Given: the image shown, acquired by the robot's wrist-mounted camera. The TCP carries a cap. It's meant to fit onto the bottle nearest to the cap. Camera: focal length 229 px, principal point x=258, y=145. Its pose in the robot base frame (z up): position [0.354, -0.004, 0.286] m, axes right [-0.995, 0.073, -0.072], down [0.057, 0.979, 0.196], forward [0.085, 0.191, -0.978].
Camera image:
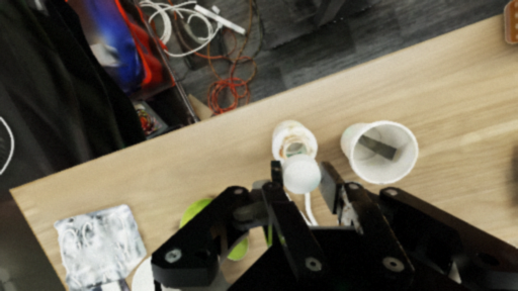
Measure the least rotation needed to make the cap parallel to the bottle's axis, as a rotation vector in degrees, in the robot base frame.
[11, 2, 0]
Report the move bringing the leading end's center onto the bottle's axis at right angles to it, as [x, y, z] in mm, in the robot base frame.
[-1.0, -5.8, 0.0]
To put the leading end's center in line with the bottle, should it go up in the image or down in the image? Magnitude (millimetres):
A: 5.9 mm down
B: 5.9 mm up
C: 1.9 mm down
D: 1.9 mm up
B
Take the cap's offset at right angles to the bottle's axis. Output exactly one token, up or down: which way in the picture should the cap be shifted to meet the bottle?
up
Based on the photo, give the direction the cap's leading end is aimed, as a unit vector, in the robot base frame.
[0.03, -0.19, -0.98]
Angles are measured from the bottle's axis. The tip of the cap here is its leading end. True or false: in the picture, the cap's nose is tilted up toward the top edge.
True
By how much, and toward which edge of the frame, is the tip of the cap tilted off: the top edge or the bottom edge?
11° toward the top edge
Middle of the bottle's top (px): x=296, y=153
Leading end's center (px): x=299, y=170
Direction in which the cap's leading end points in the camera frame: [0.02, -0.38, 0.93]
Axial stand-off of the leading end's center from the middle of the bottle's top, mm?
Unclear when looking along the axis: probably 13 to 34 mm. A look from the side would settle it.
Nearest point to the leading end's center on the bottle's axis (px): x=300, y=162
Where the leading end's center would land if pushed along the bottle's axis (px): x=296, y=160
